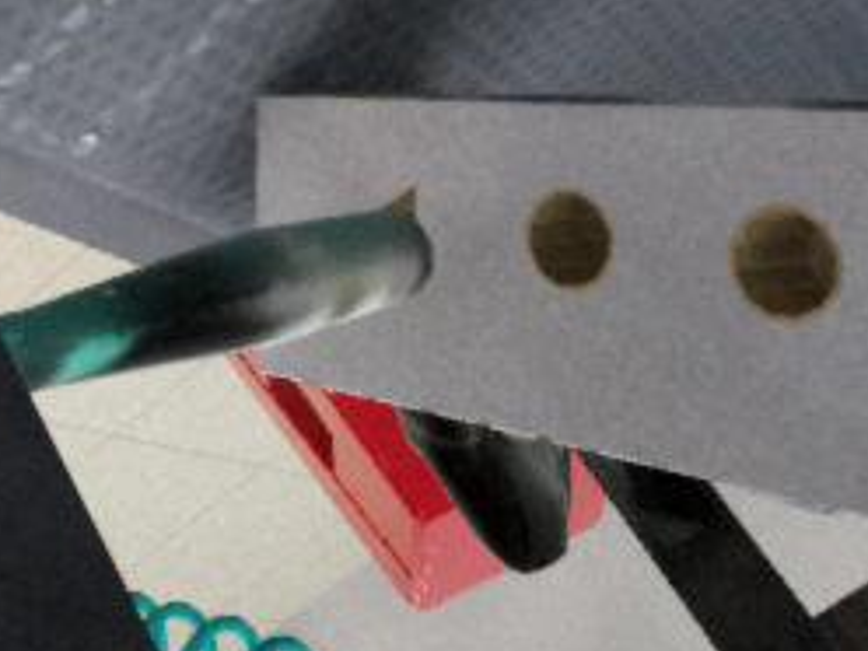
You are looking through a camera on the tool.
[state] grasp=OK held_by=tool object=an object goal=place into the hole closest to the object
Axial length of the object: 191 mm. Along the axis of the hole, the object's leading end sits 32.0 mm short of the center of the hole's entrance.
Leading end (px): (389, 255)
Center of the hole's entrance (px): (568, 240)
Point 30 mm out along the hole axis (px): (400, 255)
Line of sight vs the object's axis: 27°
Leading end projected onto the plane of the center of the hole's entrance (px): (569, 238)
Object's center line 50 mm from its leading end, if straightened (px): (31, 288)
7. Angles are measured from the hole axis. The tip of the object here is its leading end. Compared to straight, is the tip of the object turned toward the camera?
No
